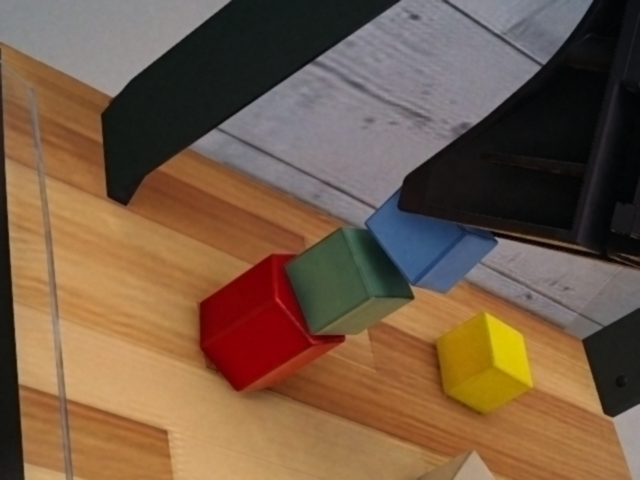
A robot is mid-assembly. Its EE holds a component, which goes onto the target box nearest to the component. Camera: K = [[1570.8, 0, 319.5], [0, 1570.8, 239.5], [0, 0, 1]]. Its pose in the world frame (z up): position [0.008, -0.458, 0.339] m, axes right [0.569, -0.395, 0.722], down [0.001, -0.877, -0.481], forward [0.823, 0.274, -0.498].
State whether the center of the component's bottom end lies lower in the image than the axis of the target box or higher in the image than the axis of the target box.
lower
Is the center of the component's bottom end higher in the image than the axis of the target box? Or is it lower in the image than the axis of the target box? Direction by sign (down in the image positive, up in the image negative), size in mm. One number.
4
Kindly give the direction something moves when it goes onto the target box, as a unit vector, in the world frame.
[0.00, 0.00, -1.00]
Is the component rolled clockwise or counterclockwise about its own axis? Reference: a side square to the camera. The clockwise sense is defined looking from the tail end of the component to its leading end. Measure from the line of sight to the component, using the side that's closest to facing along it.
clockwise
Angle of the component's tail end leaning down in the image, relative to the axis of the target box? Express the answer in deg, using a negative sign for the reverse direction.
-11
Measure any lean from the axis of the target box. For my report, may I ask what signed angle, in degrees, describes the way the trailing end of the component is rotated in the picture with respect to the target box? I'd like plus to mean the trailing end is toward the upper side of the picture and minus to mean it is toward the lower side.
+11°
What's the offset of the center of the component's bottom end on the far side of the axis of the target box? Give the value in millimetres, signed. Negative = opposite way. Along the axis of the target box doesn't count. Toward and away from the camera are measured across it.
3
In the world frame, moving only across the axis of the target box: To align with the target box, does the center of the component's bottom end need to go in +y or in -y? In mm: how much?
3 mm +y
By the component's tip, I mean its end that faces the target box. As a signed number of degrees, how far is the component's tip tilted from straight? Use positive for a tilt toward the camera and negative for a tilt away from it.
+12°
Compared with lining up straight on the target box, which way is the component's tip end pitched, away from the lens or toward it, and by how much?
Toward the lens, 12°
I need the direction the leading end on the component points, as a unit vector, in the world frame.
[-0.15, -0.24, -0.96]
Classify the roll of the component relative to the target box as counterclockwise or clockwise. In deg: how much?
0°
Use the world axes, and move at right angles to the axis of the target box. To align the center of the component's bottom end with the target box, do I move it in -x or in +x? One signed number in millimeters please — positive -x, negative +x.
4
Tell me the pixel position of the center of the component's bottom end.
(404, 259)
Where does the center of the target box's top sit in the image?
(379, 262)
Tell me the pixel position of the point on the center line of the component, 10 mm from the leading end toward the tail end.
(424, 240)
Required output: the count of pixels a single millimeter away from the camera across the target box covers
1.3
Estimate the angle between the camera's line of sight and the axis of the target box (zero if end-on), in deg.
61
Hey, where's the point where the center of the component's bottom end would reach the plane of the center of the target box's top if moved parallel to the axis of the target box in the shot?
(388, 269)
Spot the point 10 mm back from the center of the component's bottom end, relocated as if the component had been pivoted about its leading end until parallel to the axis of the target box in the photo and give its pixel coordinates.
(425, 246)
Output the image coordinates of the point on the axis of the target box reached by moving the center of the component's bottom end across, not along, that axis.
(395, 252)
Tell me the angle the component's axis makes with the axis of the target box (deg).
17
